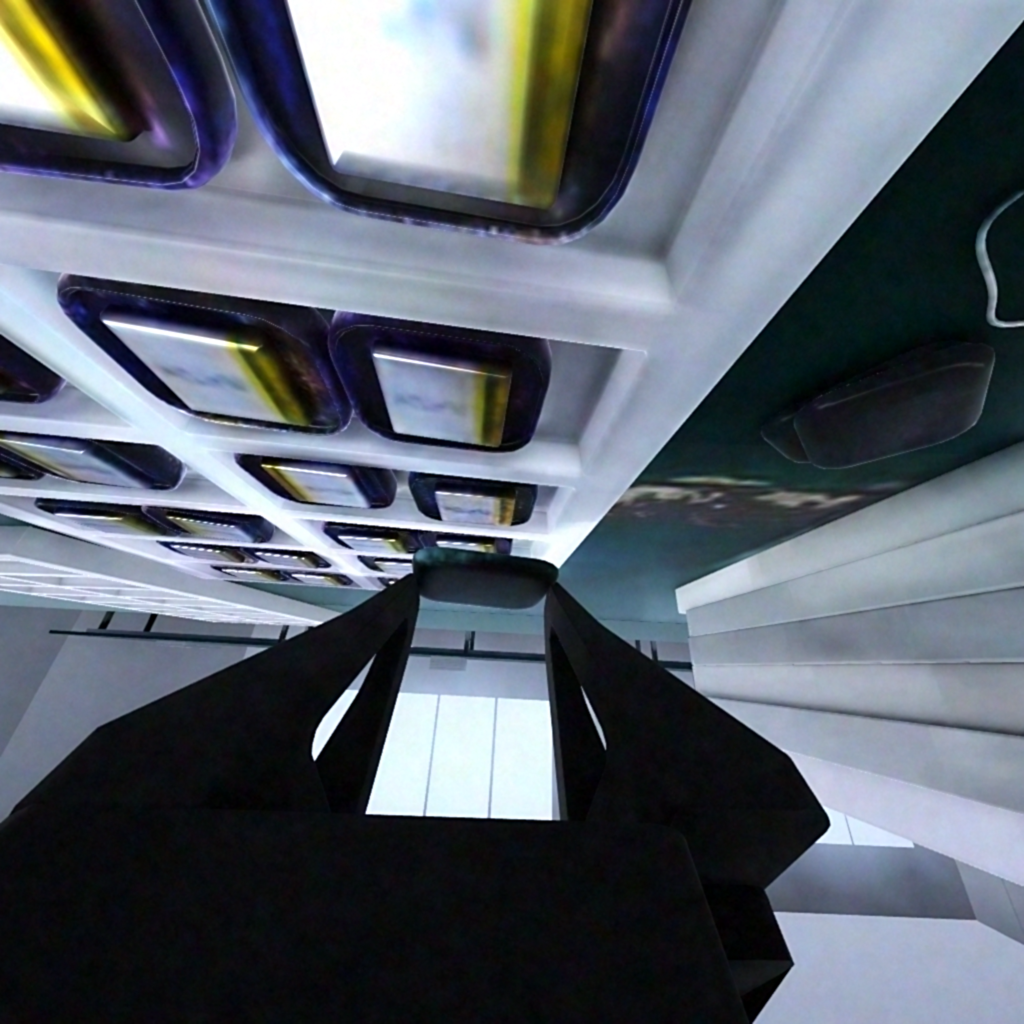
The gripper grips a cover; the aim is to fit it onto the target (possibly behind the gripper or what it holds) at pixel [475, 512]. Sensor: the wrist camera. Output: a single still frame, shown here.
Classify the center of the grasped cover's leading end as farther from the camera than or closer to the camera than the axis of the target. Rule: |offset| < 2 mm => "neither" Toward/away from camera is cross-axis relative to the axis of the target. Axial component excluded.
closer

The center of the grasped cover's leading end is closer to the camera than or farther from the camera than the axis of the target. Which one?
closer

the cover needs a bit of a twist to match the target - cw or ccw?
ccw

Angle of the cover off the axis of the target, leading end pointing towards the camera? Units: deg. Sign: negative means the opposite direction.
-10

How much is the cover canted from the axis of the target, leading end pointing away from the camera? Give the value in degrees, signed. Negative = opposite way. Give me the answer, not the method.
10

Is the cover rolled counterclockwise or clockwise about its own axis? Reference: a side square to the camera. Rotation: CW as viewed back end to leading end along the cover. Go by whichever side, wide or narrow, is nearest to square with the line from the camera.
clockwise
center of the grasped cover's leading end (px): (483, 579)
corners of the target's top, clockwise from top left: (432, 493), (516, 499), (510, 528), (441, 522)
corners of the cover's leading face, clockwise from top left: (411, 542), (568, 562), (534, 605), (413, 592)
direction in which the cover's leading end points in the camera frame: [0.03, -0.82, 0.57]
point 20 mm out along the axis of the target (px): (470, 562)
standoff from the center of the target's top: 27.4 mm
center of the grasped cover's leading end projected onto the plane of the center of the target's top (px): (489, 505)
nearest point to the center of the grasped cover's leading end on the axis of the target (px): (468, 582)
